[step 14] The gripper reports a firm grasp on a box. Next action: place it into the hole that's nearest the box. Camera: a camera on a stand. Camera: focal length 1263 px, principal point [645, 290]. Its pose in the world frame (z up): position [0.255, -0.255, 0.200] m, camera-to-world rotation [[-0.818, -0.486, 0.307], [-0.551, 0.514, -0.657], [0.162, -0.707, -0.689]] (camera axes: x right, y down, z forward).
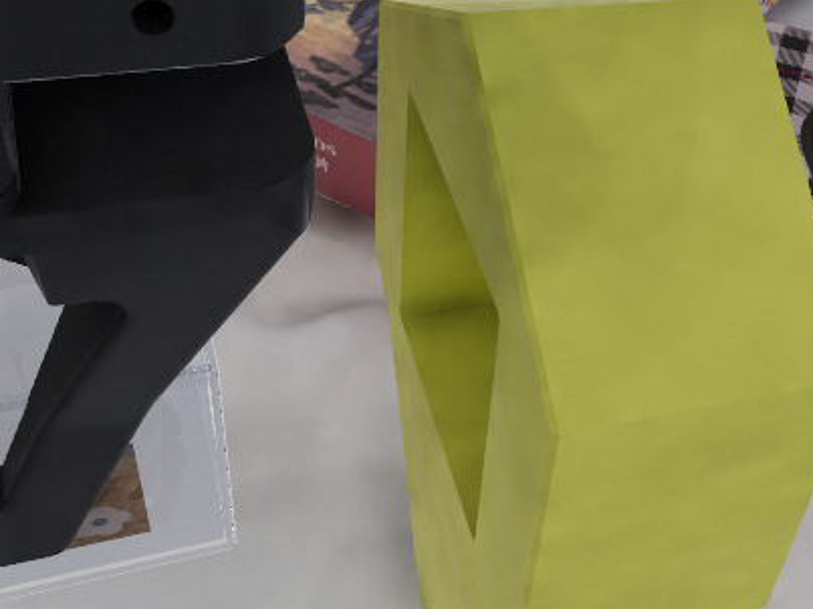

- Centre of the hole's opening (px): [441, 316]
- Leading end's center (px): [202, 331]
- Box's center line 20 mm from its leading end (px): [36, 357]
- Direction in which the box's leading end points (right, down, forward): [0.92, -0.16, 0.37]
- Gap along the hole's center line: 31 mm
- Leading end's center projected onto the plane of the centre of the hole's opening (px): [428, 298]
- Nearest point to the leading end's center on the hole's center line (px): [206, 351]

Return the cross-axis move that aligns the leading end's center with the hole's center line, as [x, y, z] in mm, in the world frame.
[-5.3, 3.8, 3.0]

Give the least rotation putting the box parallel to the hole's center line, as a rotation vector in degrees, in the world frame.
[0, 0, -1]

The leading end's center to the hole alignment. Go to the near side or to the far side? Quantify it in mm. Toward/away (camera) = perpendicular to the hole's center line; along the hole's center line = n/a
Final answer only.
Near side, 7 mm

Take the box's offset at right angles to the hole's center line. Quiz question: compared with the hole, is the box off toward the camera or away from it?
Away from it

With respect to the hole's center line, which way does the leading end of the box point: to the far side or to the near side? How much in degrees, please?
Far side, 0.4°

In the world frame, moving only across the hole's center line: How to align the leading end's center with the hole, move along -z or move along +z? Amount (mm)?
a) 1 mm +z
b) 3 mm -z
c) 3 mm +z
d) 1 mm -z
c

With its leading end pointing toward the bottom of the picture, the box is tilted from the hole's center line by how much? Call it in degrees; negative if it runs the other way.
-1.0

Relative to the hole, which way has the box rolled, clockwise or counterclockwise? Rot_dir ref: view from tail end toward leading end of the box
Clockwise
